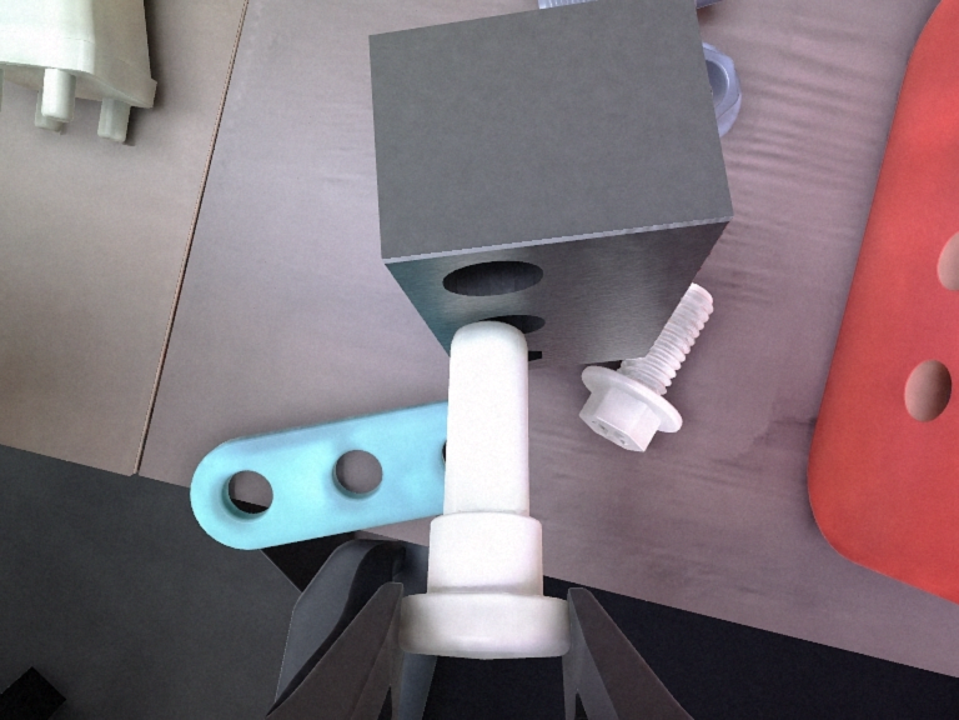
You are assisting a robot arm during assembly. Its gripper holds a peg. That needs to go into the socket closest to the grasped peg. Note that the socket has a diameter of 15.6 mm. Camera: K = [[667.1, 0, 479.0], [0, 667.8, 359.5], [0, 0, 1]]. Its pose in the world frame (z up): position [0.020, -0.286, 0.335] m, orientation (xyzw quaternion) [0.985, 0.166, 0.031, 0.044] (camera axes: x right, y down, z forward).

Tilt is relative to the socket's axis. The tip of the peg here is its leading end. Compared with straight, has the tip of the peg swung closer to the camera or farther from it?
farther

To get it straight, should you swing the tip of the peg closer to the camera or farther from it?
closer

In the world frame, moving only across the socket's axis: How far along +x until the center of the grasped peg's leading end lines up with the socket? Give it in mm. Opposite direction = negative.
+3.4

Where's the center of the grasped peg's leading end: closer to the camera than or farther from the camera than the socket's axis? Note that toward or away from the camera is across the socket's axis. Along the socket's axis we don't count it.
Closer

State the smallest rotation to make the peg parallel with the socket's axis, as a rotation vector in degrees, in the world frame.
[10, 7, 6]

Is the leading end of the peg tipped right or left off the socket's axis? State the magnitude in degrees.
Right, 5°

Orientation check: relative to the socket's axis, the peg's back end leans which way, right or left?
Left

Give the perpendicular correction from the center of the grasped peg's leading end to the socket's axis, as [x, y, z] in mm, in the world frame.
[3.4, 0.7, -2.3]

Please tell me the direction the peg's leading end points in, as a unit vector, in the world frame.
[-0.24, 0.83, -0.51]

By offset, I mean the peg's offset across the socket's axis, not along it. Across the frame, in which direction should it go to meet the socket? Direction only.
right

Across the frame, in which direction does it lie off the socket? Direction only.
left

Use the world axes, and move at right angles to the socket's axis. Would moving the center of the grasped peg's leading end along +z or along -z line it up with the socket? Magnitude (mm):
-z, 2.3 mm

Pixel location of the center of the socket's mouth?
(505, 326)

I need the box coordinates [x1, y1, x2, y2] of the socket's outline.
[465, 314, 545, 337]

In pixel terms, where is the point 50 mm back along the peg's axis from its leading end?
(484, 614)

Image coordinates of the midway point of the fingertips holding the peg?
(484, 614)

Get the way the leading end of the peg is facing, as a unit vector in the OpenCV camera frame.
[0.02, -0.91, 0.42]

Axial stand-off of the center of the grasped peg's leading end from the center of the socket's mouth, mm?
1.8 mm

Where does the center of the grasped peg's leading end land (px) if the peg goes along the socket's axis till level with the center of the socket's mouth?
(488, 324)

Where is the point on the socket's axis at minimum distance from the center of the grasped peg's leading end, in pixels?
(506, 335)
